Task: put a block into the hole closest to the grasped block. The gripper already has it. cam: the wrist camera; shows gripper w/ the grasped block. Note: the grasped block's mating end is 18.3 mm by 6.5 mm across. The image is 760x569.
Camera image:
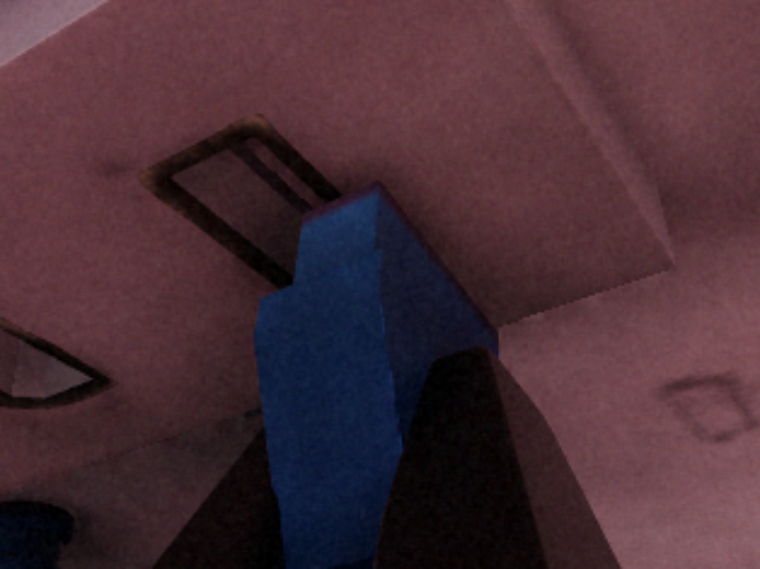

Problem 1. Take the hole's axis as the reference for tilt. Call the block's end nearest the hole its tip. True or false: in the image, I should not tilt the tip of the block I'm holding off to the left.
False

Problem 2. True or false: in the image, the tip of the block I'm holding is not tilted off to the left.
True

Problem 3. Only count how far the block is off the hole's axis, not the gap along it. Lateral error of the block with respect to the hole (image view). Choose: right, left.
Right

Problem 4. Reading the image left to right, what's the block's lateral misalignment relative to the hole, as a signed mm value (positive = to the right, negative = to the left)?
+9.2 mm

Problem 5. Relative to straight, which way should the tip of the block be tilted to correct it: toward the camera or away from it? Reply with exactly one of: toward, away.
toward

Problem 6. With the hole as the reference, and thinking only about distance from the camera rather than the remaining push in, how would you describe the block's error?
Closer to the camera than the target
